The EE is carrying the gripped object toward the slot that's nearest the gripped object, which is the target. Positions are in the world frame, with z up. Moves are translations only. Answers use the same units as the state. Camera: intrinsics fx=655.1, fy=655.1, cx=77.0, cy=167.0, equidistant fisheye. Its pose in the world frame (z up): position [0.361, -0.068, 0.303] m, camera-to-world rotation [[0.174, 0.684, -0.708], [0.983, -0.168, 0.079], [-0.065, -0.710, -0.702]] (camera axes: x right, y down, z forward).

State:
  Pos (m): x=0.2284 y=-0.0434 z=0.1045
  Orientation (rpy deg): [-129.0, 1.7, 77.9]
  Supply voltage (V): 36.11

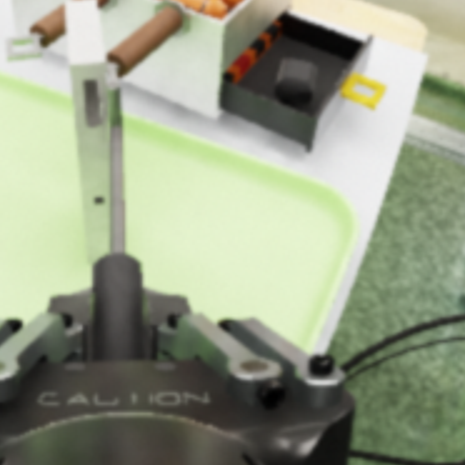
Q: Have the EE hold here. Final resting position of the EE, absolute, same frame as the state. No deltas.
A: x=0.2284 y=-0.0434 z=0.1045

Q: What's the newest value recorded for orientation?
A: [-129.0, 1.7, 77.9]
